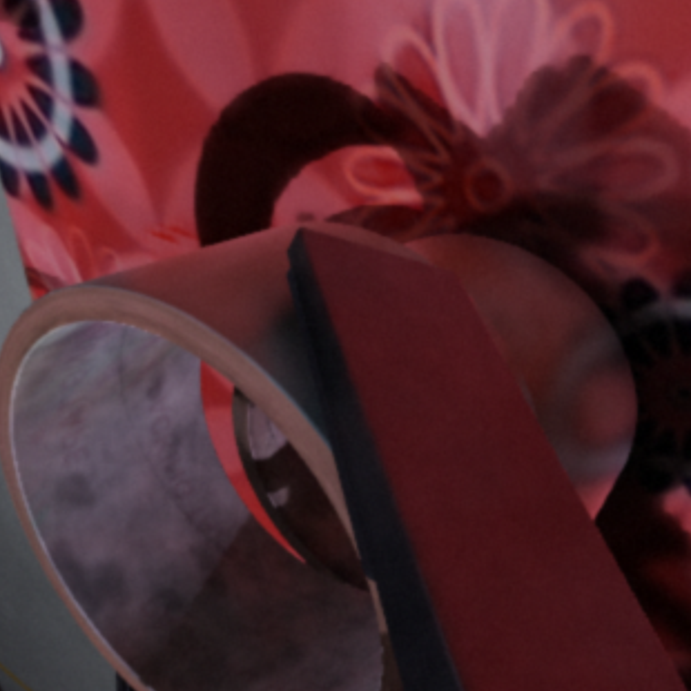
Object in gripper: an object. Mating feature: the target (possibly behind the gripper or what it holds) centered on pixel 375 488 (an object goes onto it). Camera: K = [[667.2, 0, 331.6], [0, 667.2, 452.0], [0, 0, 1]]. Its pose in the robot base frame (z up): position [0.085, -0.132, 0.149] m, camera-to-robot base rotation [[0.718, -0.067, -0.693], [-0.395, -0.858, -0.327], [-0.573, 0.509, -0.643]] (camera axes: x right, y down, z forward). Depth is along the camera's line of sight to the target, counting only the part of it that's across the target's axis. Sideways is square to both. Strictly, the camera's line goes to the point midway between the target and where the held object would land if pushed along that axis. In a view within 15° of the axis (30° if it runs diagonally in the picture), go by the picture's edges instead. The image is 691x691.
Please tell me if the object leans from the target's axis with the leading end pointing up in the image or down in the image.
down
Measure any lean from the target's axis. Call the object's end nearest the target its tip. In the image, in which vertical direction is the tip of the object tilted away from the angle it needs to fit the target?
Down
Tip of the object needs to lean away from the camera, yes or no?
No
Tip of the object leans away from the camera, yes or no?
Yes
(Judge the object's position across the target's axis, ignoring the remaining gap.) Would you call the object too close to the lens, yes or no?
Yes
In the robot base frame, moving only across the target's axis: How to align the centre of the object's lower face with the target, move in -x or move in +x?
-x
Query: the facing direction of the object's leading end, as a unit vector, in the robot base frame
[-0.07, -0.10, -0.99]
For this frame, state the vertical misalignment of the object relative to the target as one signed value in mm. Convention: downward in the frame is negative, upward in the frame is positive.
+13.5 mm
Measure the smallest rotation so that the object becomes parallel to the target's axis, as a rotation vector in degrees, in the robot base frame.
[6, -4, 0]
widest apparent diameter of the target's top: 394 px
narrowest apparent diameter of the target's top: 261 px
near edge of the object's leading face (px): [474, 298]
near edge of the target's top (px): [498, 384]
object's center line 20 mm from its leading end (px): [277, 482]
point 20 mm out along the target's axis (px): [324, 541]
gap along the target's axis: 9.1 mm
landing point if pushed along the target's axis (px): [361, 417]
